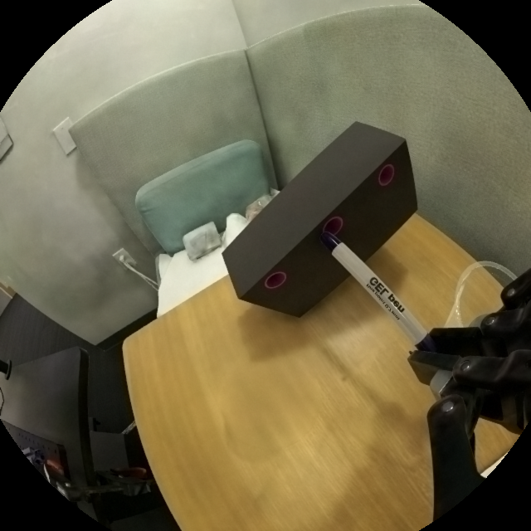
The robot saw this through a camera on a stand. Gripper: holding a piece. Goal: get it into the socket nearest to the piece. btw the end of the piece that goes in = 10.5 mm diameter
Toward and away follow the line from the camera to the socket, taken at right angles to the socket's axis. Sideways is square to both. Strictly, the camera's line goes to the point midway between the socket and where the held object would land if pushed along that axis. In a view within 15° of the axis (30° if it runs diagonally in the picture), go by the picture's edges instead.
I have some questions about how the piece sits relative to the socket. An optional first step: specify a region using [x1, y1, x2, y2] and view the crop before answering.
[290, 200, 390, 300]
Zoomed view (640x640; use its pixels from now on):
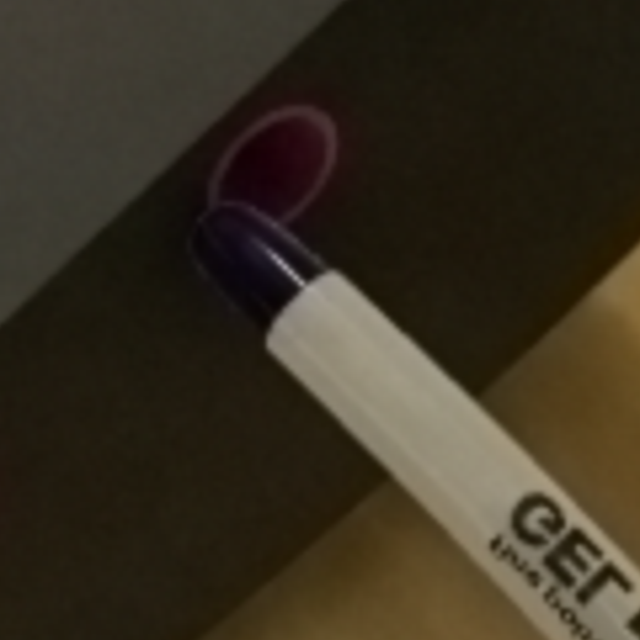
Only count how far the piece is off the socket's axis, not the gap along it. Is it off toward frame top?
No
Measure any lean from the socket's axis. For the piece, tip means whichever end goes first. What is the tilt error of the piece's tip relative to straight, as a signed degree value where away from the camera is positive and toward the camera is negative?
-14.3°
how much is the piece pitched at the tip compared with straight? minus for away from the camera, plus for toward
+14.3°
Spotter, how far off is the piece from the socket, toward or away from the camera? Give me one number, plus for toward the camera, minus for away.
+4.7 mm
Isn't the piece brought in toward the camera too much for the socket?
Yes
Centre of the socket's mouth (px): (274, 173)
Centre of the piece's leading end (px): (207, 220)
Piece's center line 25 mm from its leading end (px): (376, 384)
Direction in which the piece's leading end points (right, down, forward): [-0.55, -0.69, 0.47]
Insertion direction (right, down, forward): [-0.37, -0.67, 0.65]
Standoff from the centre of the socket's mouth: 1.8 mm
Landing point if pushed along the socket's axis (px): (197, 210)
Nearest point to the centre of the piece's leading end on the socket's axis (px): (283, 183)
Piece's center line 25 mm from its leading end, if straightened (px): (350, 377)
